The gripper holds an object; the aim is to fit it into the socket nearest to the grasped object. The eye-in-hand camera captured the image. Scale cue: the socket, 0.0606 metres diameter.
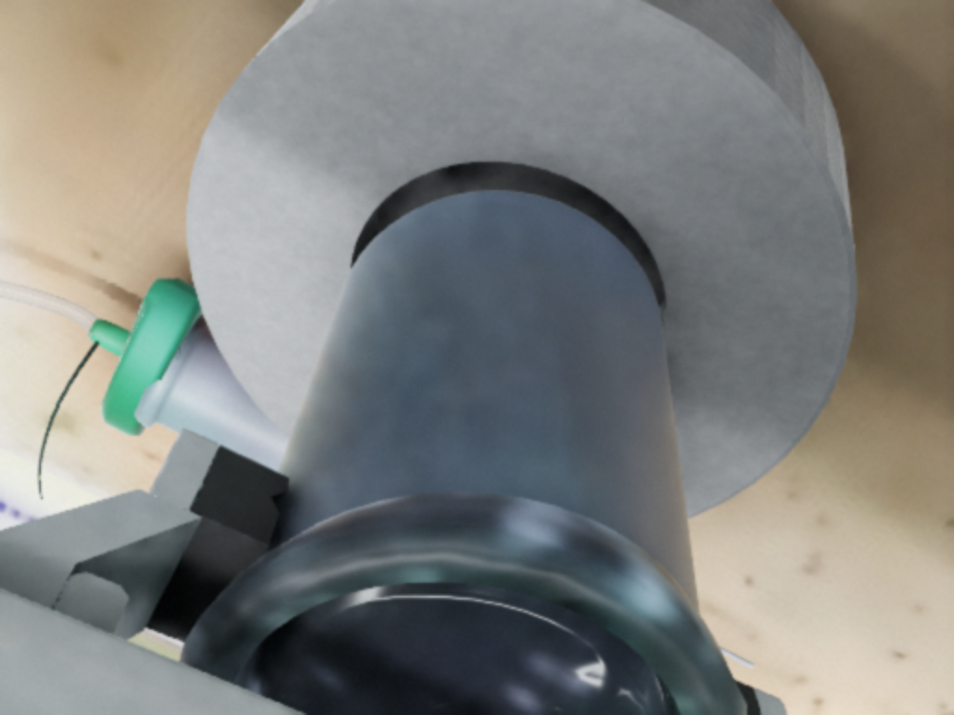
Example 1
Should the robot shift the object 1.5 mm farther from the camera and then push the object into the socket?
No. That move goes the wrong way. Swing the object's rear end 6.0° left and 6.9° farther from the camera, pivoting on its leading end. Move the object 1.5 mm closer to the camera. Then slide it straight in.
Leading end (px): (499,331)
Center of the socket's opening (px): (504,306)
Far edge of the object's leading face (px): (462,451)
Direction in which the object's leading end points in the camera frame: [0.07, -0.53, 0.84]
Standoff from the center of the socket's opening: 6.0 mm
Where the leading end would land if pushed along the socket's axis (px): (504,313)
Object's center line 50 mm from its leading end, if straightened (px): (438,521)
